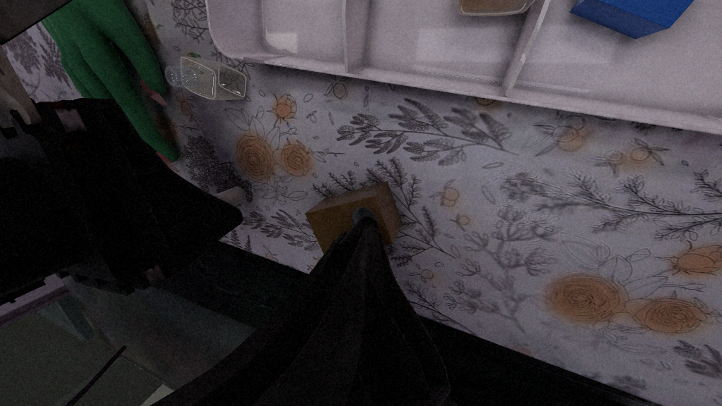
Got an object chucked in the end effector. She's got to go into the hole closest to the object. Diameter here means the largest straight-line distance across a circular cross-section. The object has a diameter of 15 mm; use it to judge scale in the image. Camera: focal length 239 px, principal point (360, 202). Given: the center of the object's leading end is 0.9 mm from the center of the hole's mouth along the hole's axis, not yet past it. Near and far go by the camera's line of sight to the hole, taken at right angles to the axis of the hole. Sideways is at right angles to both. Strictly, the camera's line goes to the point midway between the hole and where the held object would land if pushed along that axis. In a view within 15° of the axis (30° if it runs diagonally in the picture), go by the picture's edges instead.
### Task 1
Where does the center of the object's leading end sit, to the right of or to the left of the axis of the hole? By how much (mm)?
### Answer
Right, 4.9 mm
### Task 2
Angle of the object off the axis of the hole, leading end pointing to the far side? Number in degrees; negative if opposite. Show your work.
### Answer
Leading end at (367, 227)
30 mm back along its center line: (352, 249)
If it were straight, that would be at (349, 252)
The difference has a component of 4.3 px to the near side
At about 1.41 px/mm, that's 4.3 / 1.41 = 3.0 mm
Its back end leans asin(3.0 / 30) = 6° that way, so its leading end points to the far side
Answer: 6
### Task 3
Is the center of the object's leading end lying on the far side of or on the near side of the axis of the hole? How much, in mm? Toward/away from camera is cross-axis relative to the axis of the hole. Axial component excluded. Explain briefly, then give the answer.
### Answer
Leading end at (367, 227), hole at (364, 219)
Gap along the axis ≈ 0.9 mm
Pushed straight in, it lands at (368, 226)
Its miss has a component of 3.7 px to the far side
Scale that way ≈ 1.28 px/mm
Offset = 3.7 / 1.28 = 2.9 mm
Answer: Far side, 2.9 mm
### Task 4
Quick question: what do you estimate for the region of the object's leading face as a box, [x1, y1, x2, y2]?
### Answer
[356, 216, 378, 237]
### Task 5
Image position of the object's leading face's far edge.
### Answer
(361, 235)
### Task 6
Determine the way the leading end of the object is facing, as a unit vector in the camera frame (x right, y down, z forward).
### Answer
[0.30, -0.31, 0.90]
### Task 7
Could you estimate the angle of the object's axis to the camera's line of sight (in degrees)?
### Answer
29°
